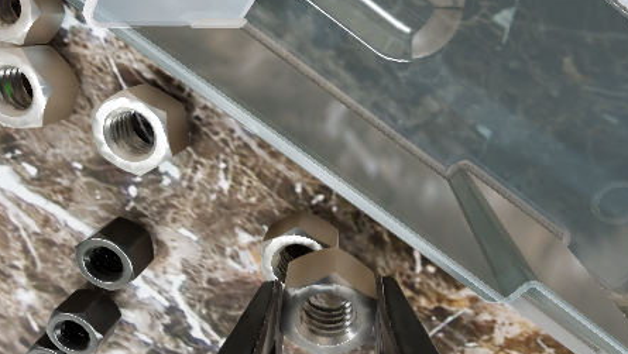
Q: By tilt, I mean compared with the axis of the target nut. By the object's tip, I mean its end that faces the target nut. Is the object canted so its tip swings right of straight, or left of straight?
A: Left
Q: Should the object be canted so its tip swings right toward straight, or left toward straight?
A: Right
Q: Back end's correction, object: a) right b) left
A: b
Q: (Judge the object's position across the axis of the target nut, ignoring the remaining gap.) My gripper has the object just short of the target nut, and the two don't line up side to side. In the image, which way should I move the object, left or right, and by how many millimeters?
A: Left, 10.0 mm
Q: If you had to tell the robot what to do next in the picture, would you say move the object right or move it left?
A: I'd say move it left.
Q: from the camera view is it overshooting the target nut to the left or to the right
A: to the right
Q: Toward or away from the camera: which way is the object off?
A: Toward the camera
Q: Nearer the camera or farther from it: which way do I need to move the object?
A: Farther from it.
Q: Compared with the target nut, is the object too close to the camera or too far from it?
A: Too close
